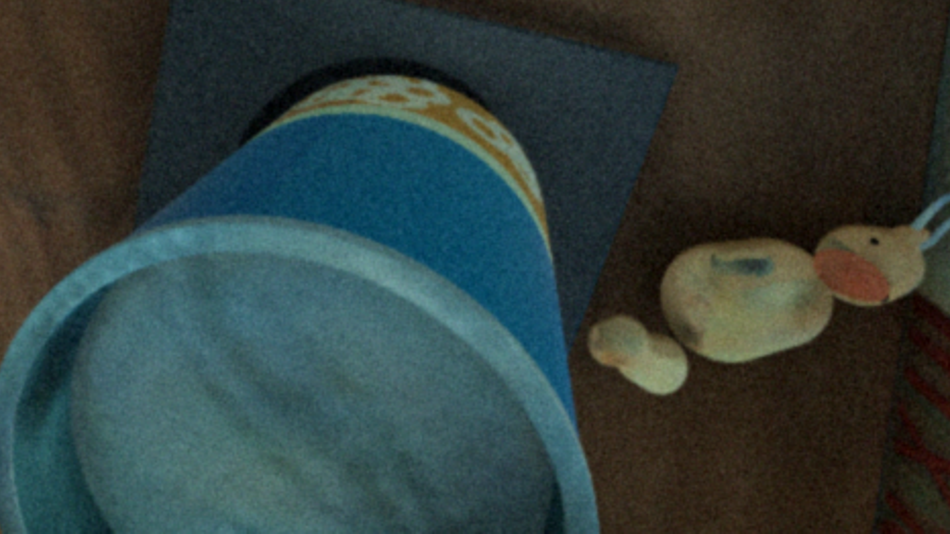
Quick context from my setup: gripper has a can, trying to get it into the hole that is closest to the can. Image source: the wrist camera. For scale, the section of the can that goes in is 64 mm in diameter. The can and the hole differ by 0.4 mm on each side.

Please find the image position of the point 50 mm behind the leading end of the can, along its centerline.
(334, 361)

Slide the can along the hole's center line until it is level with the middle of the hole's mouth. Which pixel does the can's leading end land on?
(385, 202)

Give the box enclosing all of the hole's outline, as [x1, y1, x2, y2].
[227, 57, 516, 320]

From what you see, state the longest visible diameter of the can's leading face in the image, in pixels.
304 px

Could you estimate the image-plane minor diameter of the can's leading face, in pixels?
278 px

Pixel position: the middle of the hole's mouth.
(374, 197)

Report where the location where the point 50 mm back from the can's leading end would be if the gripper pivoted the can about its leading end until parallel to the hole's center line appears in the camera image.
(429, 393)

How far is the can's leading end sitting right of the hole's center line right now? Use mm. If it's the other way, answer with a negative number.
2.0

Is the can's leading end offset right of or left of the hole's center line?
right

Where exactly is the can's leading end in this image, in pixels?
(390, 223)

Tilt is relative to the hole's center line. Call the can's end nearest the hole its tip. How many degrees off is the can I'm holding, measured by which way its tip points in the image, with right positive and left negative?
14°

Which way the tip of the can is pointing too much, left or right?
It points too much to the right.

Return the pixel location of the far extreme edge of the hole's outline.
(401, 317)

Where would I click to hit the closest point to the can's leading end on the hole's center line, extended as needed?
(379, 218)

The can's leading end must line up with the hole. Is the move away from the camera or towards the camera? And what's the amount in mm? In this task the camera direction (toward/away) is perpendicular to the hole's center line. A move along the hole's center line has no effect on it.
towards, 1.8 mm

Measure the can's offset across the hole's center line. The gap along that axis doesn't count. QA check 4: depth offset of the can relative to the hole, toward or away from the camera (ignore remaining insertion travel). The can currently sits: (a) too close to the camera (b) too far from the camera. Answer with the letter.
b

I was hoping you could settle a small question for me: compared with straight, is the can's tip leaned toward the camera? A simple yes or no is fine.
No

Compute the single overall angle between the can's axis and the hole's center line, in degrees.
17°
